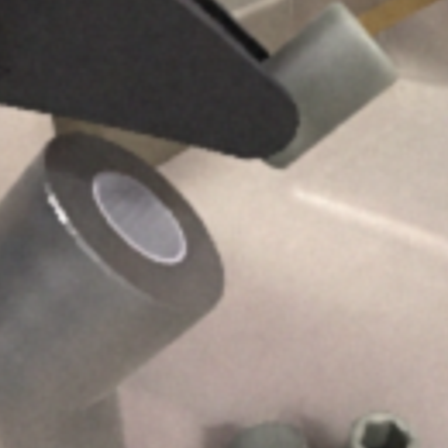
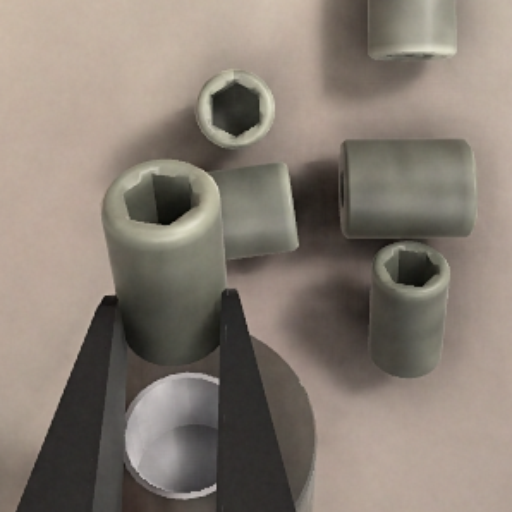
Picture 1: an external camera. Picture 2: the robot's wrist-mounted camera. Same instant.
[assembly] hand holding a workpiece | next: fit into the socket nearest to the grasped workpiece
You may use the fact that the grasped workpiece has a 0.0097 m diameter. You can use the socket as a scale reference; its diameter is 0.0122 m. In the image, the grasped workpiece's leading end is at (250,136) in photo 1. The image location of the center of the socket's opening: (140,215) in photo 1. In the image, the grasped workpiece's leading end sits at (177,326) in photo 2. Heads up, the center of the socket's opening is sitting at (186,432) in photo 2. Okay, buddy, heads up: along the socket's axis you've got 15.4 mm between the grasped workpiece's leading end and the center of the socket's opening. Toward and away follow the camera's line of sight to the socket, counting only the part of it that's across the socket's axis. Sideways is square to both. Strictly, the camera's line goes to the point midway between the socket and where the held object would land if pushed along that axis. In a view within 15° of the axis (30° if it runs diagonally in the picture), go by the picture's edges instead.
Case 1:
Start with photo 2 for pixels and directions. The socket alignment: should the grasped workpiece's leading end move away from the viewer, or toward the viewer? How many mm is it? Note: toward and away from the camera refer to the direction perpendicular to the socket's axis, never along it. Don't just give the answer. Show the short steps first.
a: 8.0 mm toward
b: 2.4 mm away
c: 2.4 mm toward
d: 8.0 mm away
Photo 2: leading end at (177,326), socket at (186,432)
Photo 1: leading end at (250,136), socket at (140,215)
Let g be the gap along the axis, d the offset away from photo 2's camera, and s the offset to the right in photo 2
s ≈ 0.5 mm
In photo 2 it looks 9.2 mm out along the axis: 0.46 g + 0.89 d = 9.2
In photo 1 it looks 14.2 mm out along the axis: 0.9 g + 0.25 d - 0.36 s = 14.2
Solving: g = 15.3 mm, d = 2.4 mm
So: c

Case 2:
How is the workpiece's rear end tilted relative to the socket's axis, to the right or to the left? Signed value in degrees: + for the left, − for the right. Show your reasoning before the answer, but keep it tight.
Leading end at (177,326)
10 mm back along its center line: (166,251)
If it were straight, that would be at (168,259)
The difference has a component of 0.6 px to the left
At about 11.84 px/mm, that's 0.6 / 11.84 = 0.1 mm
Its rear end leans asin(0.1 / 10) = 1° that way, so its leading end points to the right
So: +1

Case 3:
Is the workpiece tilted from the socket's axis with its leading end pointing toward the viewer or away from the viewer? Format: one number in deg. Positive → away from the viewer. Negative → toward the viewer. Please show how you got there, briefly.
If it were straight, the workpiece would be seen about 34° from end-on
It's seen about 39° from end-on
Its rear end leans 39 - 34 = 5° away from the viewer, so its leading end points toward the viewer
So: -5

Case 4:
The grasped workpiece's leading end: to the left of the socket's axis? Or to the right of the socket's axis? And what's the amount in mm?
Right, 0.5 mm
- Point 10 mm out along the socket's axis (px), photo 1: (199,156)
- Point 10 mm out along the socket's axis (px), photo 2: (179,380)
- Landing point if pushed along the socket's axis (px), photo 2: (187,410)
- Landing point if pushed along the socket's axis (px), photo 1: (156,226)

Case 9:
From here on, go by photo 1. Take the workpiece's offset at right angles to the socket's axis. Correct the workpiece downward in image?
No

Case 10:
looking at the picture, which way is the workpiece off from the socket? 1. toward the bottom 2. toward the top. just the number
1
